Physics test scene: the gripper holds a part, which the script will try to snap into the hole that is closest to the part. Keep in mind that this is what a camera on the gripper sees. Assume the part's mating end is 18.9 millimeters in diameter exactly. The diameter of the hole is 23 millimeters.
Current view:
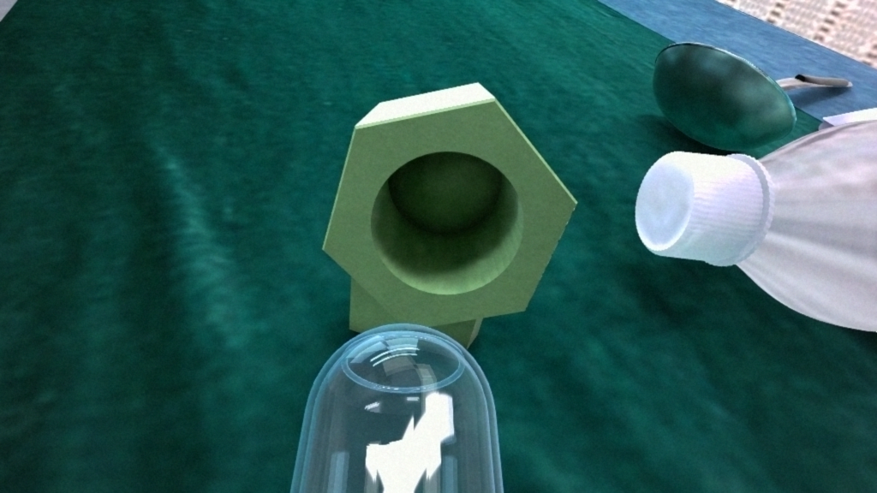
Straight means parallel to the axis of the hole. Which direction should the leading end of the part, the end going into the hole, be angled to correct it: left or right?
right
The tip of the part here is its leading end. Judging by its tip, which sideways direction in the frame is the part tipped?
Left
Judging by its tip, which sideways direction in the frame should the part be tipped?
Right
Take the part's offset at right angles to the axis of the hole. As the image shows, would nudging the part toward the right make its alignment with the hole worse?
No
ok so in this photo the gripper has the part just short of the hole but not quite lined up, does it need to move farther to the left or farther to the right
farther to the right
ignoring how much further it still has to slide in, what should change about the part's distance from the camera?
make it closer
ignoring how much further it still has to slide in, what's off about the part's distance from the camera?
it's too far
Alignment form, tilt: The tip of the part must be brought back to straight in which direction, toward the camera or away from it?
The tip must be brought back 25° away from the camera.
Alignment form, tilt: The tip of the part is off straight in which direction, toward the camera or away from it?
The tip is off straight by 25° toward the camera.
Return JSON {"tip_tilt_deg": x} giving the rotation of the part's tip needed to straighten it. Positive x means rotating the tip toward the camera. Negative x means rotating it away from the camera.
{"tip_tilt_deg": -25}
